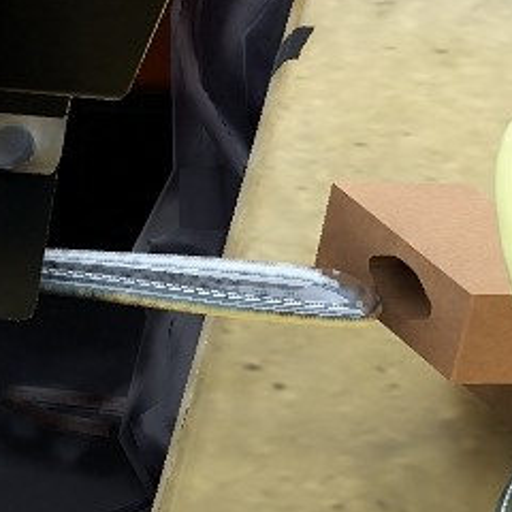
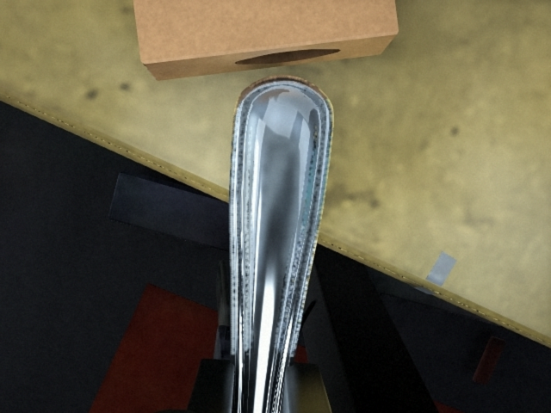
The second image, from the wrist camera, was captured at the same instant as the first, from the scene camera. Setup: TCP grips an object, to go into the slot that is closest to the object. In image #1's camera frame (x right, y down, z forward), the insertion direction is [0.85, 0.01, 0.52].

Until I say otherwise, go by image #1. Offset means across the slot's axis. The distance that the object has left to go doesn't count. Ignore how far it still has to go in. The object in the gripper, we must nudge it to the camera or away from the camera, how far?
To the camera, 1.2 mm.
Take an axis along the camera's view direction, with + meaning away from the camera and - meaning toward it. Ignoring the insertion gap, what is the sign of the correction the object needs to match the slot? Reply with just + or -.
-
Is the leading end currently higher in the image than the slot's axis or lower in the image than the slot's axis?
Lower
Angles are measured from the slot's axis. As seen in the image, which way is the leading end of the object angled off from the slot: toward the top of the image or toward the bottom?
bottom
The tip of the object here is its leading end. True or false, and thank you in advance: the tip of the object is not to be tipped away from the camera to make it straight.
False
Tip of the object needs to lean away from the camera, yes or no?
Yes
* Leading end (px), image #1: [379, 301]
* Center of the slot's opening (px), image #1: [399, 286]
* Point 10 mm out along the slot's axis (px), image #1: [347, 286]
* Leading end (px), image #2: [288, 75]
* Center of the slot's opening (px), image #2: [287, 56]
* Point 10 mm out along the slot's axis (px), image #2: [293, 105]
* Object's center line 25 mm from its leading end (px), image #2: [276, 195]
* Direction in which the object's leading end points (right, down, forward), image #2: [0.09, -1.00, 0.00]
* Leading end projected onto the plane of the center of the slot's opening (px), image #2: [286, 60]
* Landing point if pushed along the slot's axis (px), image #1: [395, 301]
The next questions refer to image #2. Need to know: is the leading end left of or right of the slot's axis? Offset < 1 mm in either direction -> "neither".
neither
